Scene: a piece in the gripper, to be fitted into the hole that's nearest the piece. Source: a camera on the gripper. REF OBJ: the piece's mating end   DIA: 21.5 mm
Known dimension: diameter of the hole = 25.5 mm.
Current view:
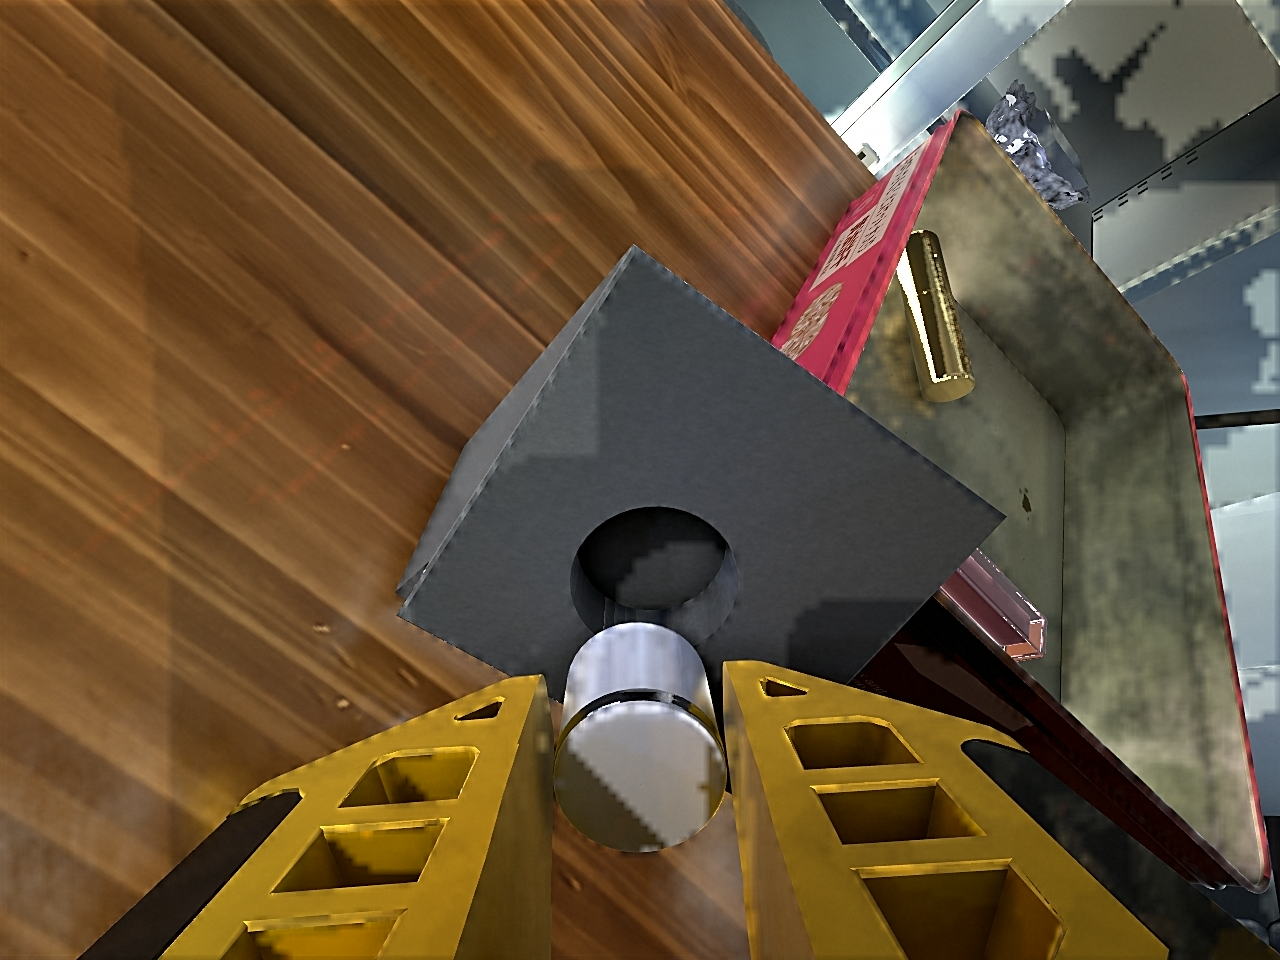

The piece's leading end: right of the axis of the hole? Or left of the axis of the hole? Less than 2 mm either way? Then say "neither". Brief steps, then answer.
Leading end at (636, 682), hole at (654, 584)
Gap along the axis ≈ 2.7 mm
Pushed straight in, it lands at (636, 672)
Its miss has a component of 21.3 px left
Scale that way ≈ 6.43 px/mm
Offset = 21.3 / 6.43 = 3.3 mm
So: left

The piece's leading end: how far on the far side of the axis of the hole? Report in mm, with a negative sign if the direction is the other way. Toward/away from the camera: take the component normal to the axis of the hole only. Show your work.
Leading end at (636, 682), hole at (654, 584)
Gap along the axis ≈ 2.7 mm
Pushed straight in, it lands at (636, 672)
Its miss has a component of 87.1 px away from the camera
Scale that way ≈ 5.51 px/mm
Offset = 87.1 / 5.51 = 15.8 mm
So: 15.8

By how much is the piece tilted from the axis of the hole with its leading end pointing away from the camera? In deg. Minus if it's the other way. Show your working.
If it were straight, the piece would be seen about 38° from end-on
It's seen about 33° from end-on
Its back end leans 38 - 33 = 5° toward the camera, so its leading end points away from the camera
So: 5

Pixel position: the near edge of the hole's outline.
(651, 506)

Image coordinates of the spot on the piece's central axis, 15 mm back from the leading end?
(639, 746)

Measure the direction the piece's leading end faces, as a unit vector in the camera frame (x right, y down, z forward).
[-0.03, -0.26, 0.96]

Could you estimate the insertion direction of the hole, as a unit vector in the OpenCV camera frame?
[-0.02, -0.35, 0.94]

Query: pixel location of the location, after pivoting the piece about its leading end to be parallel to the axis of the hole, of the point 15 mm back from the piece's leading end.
(638, 754)

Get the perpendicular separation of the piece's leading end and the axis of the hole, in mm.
16.2 mm
